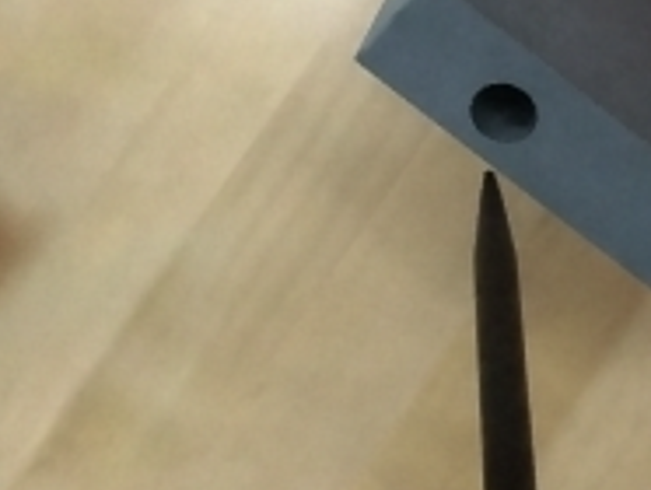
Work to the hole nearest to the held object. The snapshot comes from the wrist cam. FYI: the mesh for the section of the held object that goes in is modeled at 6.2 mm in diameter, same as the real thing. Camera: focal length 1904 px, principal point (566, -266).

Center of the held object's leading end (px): (489, 174)
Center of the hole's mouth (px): (503, 113)
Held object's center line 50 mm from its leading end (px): (504, 405)
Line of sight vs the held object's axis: 33.5°
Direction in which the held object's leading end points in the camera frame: [-0.08, -0.35, 0.93]
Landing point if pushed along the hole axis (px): (504, 129)
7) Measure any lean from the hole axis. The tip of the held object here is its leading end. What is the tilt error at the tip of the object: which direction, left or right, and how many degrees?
Left, 12.6°
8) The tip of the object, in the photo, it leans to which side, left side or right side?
left
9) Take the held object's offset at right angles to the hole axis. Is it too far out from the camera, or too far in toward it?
Too far out from the camera, 2.7 mm.
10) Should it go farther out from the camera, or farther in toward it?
Farther in toward the camera, 2.7 mm.
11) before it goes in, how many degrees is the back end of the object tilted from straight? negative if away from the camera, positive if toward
+4.2°
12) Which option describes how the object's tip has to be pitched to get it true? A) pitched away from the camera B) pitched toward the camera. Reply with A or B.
B
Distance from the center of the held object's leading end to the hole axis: 2.8 mm
